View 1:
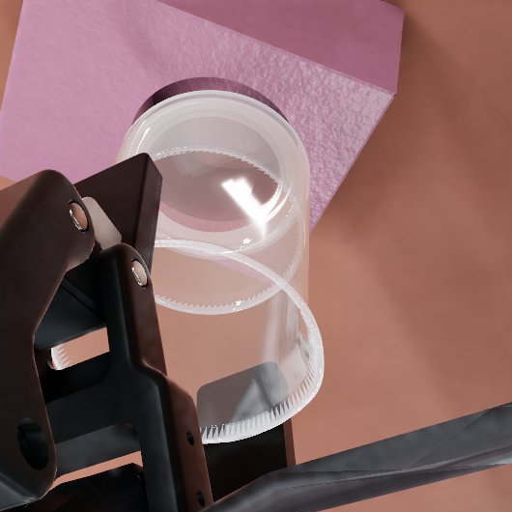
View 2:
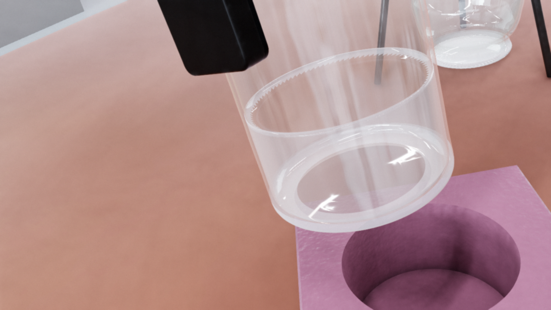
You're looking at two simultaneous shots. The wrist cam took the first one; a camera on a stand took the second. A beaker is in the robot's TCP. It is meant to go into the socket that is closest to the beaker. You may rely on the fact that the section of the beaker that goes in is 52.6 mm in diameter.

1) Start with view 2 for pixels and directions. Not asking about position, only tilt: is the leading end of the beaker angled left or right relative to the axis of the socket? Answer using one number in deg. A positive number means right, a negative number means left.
+5

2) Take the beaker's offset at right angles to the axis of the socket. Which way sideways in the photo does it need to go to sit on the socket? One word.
right

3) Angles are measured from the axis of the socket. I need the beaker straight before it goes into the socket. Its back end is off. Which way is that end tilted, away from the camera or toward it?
Away from the camera.

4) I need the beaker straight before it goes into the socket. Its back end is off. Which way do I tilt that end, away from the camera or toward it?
Toward the camera.
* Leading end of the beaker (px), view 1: (211, 173)
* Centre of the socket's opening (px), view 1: (211, 153)
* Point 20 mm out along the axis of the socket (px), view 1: (198, 190)
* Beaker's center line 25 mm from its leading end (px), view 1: (202, 225)
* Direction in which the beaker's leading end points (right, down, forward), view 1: [0.22, -0.62, 0.75]
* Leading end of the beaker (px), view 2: (360, 180)
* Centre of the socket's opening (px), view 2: (427, 256)
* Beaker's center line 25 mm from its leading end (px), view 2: (339, 102)
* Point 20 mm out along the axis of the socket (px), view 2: (422, 205)
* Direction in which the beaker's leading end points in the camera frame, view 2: [0.29, 0.86, 0.43]
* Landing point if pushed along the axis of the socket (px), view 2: (374, 262)
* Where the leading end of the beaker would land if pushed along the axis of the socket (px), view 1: (232, 113)

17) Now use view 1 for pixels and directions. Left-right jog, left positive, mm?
2.0 mm

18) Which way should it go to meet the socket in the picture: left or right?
Left

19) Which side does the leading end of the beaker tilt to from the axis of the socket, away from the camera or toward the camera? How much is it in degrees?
5° away

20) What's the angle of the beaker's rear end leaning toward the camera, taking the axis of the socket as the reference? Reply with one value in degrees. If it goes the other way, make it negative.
+5
